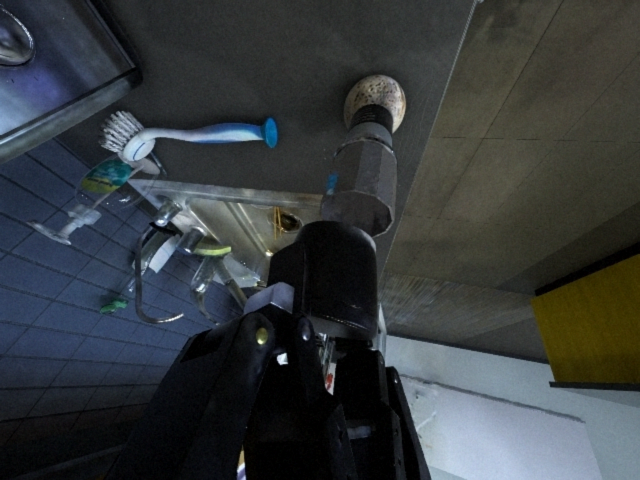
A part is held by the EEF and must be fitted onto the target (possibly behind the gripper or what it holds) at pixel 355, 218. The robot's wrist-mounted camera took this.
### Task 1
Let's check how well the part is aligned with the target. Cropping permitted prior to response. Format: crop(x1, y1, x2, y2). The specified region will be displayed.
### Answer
crop(210, 140, 430, 360)
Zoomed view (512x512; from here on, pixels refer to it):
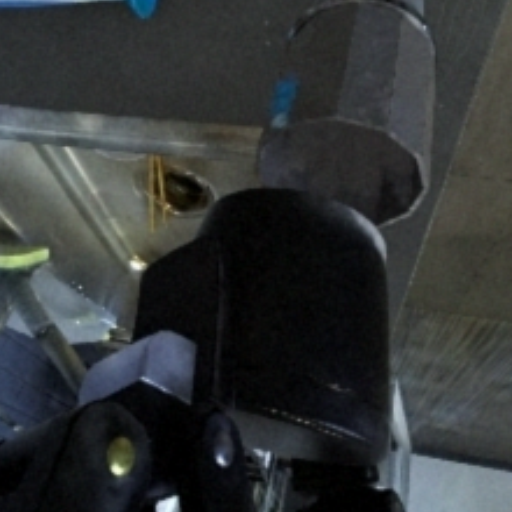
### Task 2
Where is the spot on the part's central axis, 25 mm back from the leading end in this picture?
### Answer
[274, 324]
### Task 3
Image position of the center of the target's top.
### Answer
[337, 181]
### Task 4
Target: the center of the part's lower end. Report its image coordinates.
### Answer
[292, 240]
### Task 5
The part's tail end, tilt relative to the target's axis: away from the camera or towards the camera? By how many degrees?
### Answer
1° away
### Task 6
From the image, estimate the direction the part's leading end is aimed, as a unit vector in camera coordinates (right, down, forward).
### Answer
[0.22, -0.84, 0.50]
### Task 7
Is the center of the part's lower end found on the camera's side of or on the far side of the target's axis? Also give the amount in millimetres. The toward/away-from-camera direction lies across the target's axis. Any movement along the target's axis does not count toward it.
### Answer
6.3 mm to the far side
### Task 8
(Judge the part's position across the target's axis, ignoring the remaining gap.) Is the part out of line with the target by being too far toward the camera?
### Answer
No
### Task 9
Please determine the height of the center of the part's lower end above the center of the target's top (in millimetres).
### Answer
18.2
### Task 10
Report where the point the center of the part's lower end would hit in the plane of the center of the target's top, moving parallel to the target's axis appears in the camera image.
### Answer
[304, 189]
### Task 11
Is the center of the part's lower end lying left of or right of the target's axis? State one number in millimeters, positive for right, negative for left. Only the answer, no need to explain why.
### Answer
-9.0
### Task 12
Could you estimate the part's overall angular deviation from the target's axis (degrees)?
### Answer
1
